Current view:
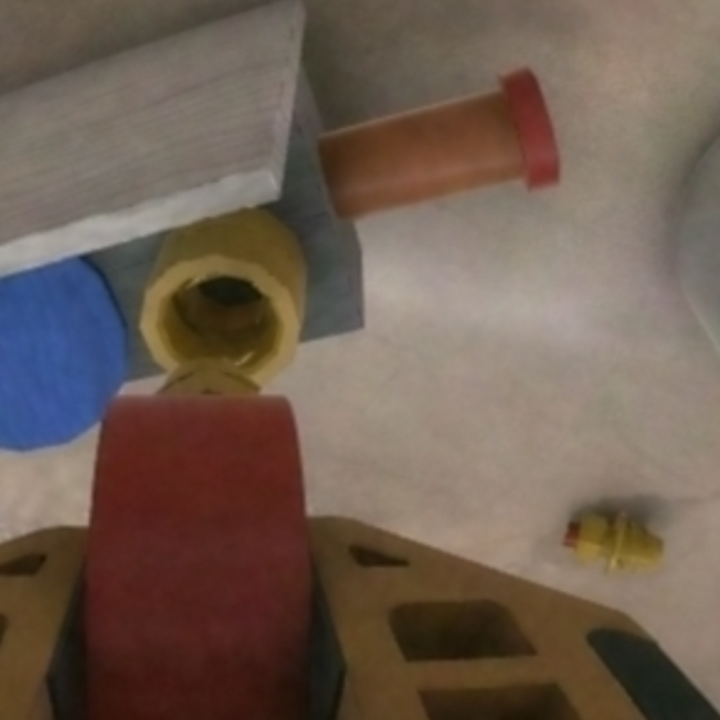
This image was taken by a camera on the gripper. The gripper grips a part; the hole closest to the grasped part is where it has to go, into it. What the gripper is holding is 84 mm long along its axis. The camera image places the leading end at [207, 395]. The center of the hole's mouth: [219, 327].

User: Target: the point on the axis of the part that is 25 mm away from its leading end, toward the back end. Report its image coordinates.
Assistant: [207, 468]

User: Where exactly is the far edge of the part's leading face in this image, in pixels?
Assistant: [199, 435]

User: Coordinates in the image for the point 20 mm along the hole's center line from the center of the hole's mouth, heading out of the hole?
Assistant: [204, 392]

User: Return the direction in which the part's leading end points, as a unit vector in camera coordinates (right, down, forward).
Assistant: [0.02, -0.33, 0.94]

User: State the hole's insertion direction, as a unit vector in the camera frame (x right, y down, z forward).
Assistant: [0.16, -0.53, 0.84]

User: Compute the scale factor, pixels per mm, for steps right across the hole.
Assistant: 5.5

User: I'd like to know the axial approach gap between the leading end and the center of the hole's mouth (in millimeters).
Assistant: 20.8 mm

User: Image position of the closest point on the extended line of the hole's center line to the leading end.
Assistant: [204, 395]

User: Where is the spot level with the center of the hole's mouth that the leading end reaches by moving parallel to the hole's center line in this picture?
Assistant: [222, 328]

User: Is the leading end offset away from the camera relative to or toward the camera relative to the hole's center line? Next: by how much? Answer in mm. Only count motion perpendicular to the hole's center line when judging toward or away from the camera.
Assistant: 0.0 mm

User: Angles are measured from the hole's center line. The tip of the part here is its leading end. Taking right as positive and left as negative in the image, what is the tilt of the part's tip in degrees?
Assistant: -5°

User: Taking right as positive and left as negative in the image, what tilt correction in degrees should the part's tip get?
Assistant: 5°

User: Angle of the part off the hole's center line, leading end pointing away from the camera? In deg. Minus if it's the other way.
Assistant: 14

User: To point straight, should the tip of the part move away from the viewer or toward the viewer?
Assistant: toward

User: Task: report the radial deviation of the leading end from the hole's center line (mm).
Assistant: 0.5 mm
